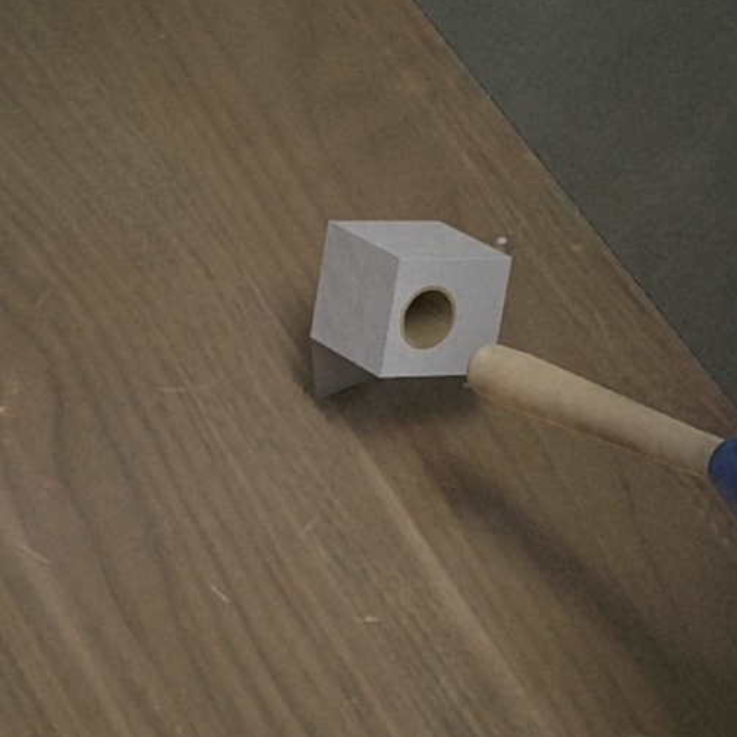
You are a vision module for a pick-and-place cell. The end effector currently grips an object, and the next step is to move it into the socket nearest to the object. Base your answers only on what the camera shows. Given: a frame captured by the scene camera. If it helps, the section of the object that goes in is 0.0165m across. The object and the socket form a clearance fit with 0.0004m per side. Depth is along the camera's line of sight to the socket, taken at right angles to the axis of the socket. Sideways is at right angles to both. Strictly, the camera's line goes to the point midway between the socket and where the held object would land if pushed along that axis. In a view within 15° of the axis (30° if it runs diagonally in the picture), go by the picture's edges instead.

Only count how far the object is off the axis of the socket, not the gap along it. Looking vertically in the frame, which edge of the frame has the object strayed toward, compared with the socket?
The bottom edge

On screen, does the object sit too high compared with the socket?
No

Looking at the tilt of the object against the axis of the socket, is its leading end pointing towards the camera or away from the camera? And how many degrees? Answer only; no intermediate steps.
towards, 5°

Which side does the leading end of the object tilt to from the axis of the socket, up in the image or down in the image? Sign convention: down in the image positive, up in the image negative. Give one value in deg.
5

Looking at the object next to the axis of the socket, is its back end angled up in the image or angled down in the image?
up
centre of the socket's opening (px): (428, 317)
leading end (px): (481, 366)
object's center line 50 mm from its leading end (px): (599, 413)
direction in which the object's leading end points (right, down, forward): [-0.62, -0.27, 0.74]
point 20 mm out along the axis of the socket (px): (465, 338)
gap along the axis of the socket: 32 mm
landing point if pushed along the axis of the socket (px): (419, 332)
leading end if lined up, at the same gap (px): (489, 351)
